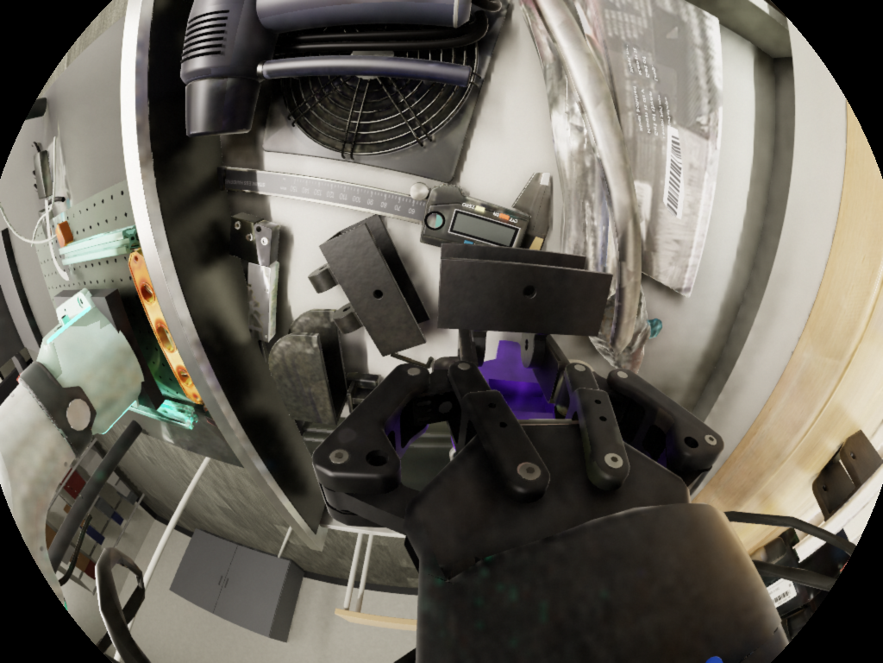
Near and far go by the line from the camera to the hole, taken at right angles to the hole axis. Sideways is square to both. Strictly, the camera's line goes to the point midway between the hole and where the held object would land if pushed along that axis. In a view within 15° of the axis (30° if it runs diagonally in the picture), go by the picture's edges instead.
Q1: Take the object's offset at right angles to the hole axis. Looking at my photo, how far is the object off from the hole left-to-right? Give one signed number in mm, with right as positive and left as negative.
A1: -15.9 mm
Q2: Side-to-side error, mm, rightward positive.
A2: -15.9 mm
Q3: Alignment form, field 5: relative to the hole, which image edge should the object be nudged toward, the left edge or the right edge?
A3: Right edge
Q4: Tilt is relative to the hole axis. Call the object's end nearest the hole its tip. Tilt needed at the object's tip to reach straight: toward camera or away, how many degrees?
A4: Away, 3°
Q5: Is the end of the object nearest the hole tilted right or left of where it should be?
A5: right
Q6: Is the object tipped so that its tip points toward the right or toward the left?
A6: Its tip points toward the right.
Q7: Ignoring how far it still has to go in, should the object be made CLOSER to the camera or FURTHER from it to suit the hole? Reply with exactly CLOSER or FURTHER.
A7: FURTHER
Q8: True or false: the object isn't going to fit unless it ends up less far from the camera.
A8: False
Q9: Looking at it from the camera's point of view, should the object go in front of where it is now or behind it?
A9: behind
